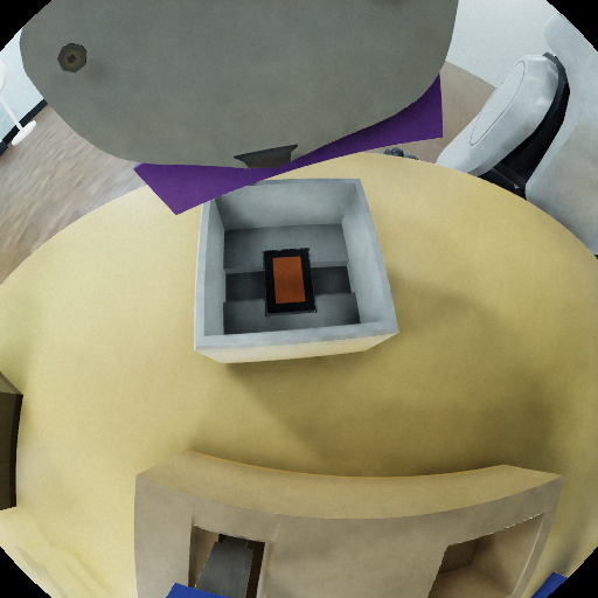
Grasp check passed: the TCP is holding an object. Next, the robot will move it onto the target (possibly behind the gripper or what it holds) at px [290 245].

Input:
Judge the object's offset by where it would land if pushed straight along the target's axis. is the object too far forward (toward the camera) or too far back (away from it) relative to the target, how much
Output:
too far back, 34.8 mm

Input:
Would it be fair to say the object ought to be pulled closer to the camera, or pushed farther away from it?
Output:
pulled

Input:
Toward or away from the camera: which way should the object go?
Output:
Toward the camera

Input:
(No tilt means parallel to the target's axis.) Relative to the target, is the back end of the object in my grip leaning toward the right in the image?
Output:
No

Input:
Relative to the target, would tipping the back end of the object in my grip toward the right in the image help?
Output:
Yes

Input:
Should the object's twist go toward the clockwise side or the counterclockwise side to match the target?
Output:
counterclockwise

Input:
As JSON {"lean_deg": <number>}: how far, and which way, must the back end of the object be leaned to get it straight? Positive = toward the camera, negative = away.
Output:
{"lean_deg": 9}

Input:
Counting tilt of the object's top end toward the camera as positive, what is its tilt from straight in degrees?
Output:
-9°
